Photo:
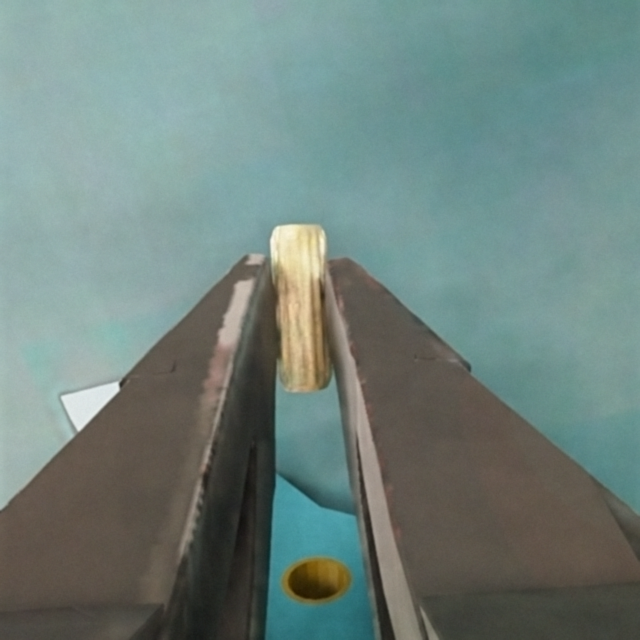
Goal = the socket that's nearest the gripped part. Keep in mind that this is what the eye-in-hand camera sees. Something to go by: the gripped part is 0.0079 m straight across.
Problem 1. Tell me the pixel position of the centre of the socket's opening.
(316, 579)
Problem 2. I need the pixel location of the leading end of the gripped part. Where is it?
(306, 388)
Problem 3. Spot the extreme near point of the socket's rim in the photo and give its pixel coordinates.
(317, 599)
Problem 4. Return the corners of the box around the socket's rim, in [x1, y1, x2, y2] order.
[287, 560, 345, 599]
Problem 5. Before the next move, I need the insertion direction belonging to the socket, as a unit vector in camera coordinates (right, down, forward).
[0.05, 0.95, 0.30]
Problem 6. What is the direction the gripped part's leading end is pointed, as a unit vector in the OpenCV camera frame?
[0.05, 1.00, 0.06]
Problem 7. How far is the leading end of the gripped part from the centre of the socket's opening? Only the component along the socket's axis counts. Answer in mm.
33.6 mm
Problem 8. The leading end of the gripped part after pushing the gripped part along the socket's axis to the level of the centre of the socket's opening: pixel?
(318, 579)
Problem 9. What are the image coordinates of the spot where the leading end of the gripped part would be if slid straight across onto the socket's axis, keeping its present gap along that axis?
(304, 388)
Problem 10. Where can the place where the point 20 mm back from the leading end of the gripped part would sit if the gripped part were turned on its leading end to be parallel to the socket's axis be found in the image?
(297, 254)
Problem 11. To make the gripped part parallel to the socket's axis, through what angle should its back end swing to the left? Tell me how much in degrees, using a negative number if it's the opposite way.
0.6
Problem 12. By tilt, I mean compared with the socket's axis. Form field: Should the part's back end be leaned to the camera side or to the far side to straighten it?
The back end should be leaned 13.6° to the camera side.
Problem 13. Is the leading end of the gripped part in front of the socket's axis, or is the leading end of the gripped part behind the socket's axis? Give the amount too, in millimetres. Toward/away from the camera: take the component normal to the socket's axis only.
In front, 0.1 mm
